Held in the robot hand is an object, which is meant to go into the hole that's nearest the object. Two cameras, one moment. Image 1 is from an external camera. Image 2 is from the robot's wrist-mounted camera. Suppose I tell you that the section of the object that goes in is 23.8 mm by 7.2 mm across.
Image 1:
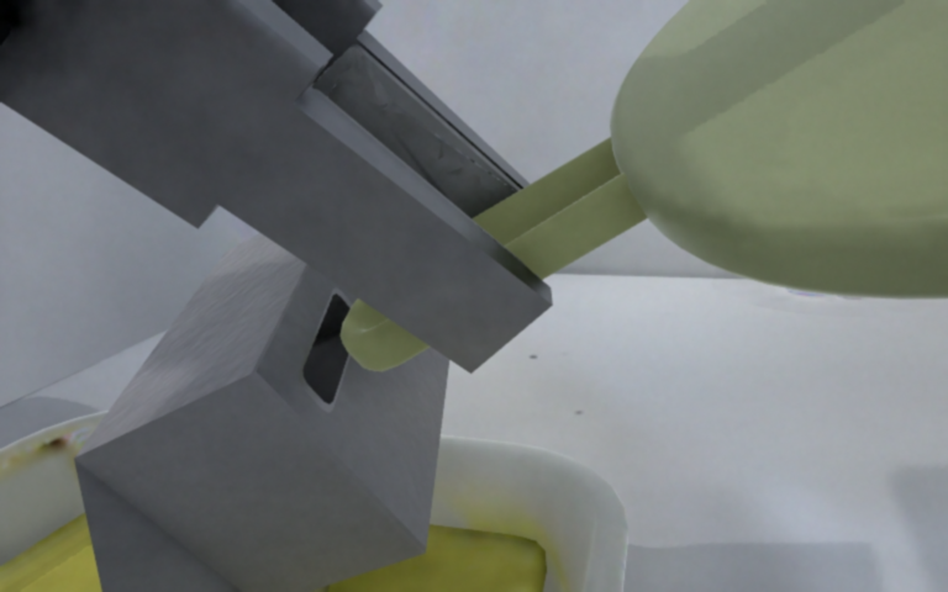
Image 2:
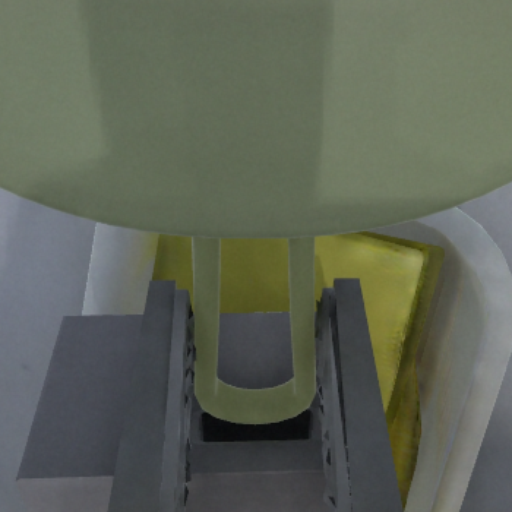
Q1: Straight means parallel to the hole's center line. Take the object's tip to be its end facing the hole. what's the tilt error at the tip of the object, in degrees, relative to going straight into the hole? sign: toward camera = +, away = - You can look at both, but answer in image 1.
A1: -2°
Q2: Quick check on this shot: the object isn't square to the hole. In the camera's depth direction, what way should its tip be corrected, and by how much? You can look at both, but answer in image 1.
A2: Toward the camera, 2°
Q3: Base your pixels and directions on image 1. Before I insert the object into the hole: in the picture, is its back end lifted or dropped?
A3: Lifted
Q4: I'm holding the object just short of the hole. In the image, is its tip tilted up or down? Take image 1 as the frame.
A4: Down
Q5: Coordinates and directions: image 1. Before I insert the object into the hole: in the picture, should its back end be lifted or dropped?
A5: Dropped
